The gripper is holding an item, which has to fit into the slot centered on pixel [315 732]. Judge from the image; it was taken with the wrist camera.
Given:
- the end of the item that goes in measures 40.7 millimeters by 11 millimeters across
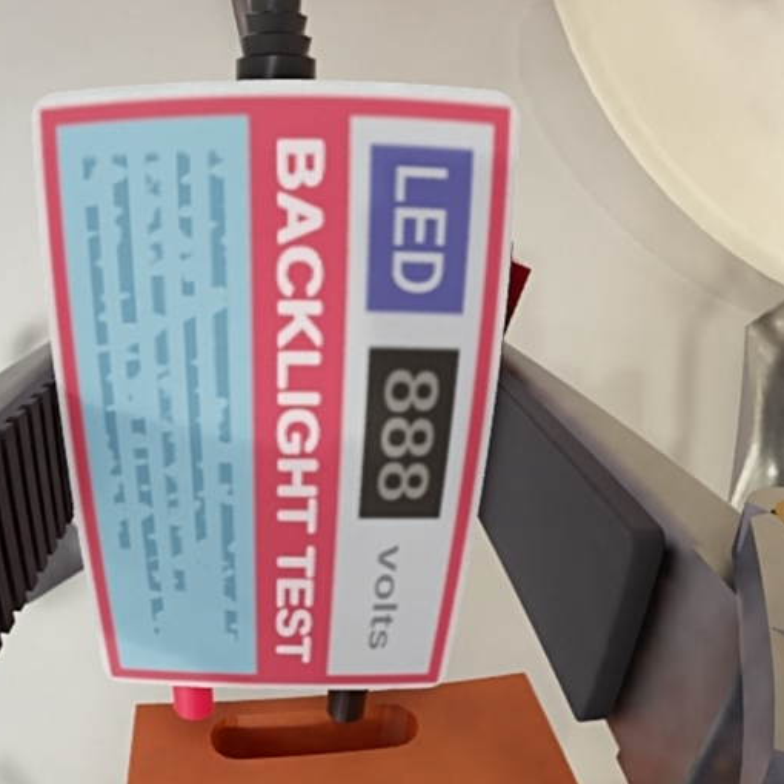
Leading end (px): (269, 707)
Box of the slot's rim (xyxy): [210, 704, 417, 759]
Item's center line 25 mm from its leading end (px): (270, 612)
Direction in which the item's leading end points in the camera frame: [0.01, 0.90, 0.44]
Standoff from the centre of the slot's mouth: 5 mm
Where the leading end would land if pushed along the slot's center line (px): (270, 723)

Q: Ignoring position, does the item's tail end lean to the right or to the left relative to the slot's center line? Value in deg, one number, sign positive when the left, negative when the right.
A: -1.3

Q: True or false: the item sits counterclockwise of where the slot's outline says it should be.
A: False.

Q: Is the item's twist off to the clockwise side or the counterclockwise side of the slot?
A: clockwise

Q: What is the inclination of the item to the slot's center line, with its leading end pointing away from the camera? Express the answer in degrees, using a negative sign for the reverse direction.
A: 0.7

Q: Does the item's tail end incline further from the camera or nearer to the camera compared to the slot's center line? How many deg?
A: 0.7° nearer

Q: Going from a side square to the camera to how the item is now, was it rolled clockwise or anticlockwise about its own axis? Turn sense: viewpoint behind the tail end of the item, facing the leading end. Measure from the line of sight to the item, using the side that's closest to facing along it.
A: Clockwise

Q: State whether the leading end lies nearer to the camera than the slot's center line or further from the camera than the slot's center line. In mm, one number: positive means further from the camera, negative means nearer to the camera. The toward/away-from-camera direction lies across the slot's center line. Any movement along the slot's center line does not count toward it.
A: 2

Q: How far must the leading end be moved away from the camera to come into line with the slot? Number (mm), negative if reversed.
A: -2
